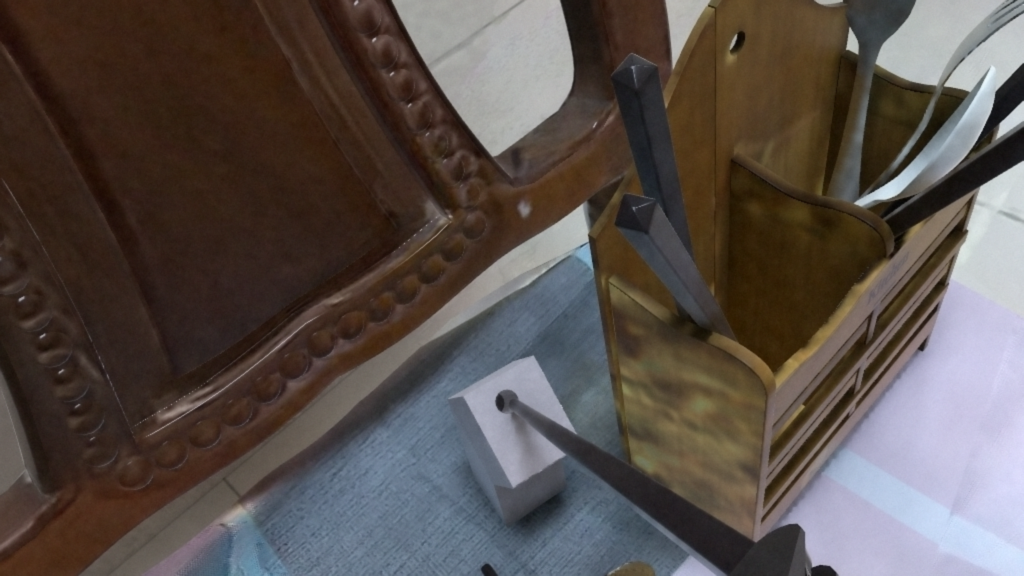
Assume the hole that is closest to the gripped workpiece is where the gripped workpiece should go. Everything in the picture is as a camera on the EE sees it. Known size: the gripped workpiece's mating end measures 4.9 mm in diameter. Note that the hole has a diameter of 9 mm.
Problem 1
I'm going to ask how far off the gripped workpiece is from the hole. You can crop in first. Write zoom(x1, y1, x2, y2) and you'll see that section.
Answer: zoom(450, 330, 550, 430)
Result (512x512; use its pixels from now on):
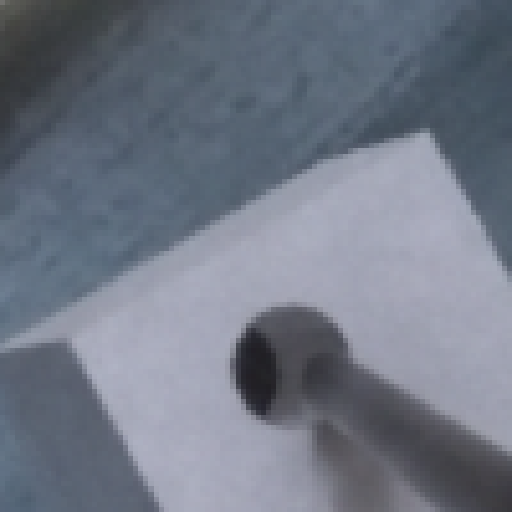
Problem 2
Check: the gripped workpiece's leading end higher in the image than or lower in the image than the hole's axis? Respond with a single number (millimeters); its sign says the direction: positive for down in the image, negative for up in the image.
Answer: 1.3
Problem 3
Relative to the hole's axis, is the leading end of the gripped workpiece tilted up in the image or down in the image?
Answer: up
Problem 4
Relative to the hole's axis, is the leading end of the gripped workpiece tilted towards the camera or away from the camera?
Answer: away
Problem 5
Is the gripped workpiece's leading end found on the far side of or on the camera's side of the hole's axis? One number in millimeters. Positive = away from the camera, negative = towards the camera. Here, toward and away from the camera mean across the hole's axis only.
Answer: 2.3
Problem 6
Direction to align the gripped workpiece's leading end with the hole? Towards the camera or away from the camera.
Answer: towards
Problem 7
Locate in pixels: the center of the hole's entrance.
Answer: (292, 367)
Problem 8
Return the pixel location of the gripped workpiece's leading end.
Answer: (328, 380)
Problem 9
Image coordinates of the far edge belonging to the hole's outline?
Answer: (352, 360)
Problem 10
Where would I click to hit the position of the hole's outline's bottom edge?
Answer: (299, 429)
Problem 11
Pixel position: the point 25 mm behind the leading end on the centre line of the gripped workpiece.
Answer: (392, 425)
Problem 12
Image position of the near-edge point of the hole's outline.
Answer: (232, 373)
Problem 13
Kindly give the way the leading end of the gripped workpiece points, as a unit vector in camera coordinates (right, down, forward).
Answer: [-0.17, 0.01, 0.98]
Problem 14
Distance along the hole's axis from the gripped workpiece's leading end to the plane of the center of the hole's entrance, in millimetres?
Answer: Can't tell exactly from nearly end-on: probably 0 to 18 mm. A look from the side would settle it.
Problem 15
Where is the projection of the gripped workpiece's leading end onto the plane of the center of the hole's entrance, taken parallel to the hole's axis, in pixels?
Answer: (324, 380)
